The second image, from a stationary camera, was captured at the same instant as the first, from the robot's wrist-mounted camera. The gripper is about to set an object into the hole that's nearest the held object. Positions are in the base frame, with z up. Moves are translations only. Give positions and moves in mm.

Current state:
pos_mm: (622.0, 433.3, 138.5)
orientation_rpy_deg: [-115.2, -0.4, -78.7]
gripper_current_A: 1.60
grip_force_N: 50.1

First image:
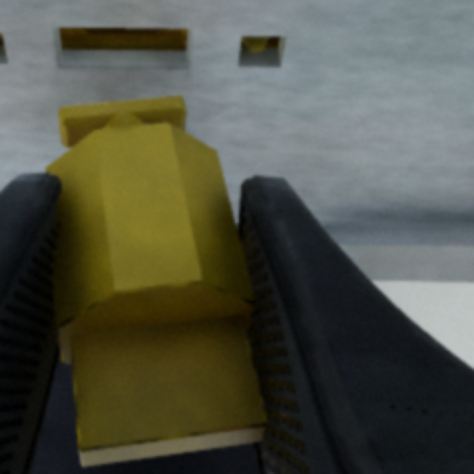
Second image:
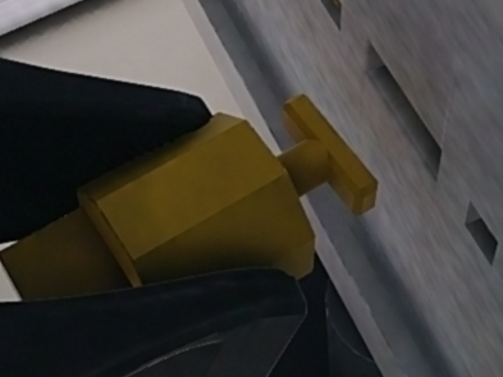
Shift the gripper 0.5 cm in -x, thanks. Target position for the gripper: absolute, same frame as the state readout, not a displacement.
(617.0, 433.3, 138.5)
